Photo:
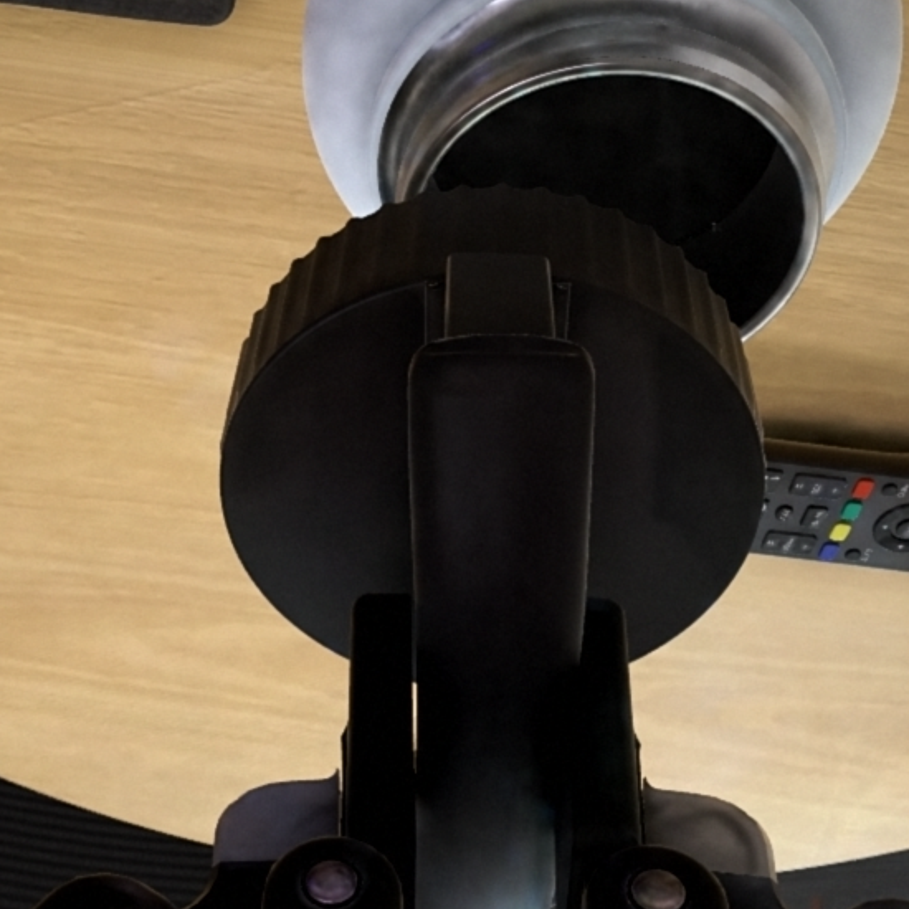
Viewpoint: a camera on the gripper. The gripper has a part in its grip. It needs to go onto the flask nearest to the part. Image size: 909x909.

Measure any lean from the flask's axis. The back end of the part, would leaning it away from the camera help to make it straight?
Yes
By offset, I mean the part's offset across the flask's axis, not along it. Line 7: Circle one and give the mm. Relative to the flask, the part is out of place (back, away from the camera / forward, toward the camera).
Back, away from the camera, 8.5 mm
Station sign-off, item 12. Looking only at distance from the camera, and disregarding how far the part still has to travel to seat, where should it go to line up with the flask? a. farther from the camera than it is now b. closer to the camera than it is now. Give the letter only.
b
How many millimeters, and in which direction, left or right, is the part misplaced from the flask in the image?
16.9 mm, left
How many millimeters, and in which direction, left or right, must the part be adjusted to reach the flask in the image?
16.9 mm, right
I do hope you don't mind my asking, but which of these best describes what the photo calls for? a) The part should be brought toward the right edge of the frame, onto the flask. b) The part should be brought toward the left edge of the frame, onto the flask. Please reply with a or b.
a
